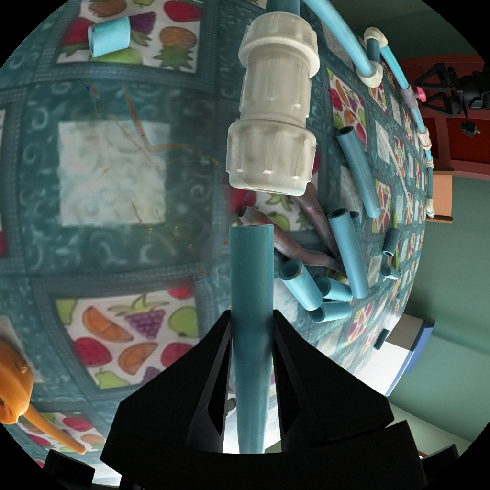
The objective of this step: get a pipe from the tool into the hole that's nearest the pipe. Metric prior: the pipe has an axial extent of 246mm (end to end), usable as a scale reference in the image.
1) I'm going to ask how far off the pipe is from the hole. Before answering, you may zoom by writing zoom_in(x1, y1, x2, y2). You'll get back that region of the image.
zoom_in(130, 160, 370, 400)
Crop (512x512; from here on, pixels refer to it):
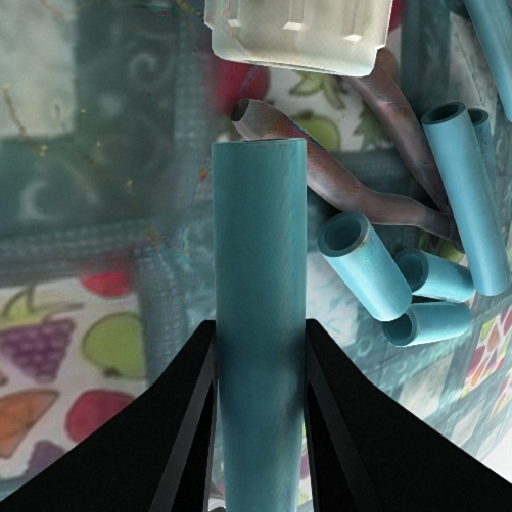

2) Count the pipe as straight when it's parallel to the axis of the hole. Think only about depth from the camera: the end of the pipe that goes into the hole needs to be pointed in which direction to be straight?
Toward the camera

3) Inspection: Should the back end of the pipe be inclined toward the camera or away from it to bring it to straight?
The back end should be inclined 8° away from the camera.

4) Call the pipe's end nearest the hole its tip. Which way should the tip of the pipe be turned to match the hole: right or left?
Right

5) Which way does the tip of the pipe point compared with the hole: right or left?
Left

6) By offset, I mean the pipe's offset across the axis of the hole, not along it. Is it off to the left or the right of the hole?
left

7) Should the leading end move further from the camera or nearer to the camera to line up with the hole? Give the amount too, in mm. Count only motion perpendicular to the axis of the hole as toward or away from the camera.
Unclear from this view: probably between 16 mm nearer and 2 mm further. I'd look again from closer, or from another side.
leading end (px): (258, 137)
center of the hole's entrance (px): (292, 66)
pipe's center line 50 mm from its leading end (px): (260, 347)
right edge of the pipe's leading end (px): (306, 137)
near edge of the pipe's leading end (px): (256, 137)
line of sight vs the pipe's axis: 89 deg
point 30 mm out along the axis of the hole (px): (275, 199)
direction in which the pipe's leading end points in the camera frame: [-0.01, -1.00, -0.08]
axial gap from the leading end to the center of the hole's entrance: 16 mm
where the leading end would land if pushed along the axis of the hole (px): (267, 63)
